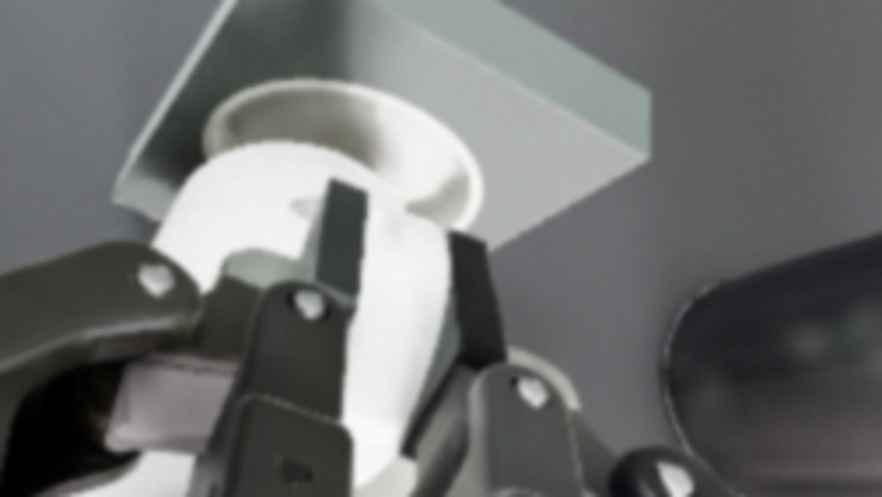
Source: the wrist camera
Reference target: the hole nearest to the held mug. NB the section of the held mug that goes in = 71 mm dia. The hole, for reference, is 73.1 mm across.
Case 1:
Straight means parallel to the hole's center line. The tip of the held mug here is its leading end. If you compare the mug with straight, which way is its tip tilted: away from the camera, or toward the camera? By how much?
Away from the camera, 17 degrees
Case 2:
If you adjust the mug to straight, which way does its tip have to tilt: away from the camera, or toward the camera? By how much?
Toward the camera, 17 degrees
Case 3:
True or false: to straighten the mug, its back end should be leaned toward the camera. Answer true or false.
false
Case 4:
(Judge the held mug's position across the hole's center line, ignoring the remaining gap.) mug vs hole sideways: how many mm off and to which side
8 mm, left
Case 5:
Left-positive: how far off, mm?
8 mm
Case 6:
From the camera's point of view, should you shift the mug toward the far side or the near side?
The near side
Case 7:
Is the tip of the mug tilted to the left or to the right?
The tip is tilted to the left.
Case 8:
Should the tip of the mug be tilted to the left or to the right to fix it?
The tip should be tilted to the right.
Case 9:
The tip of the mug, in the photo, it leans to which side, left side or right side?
left
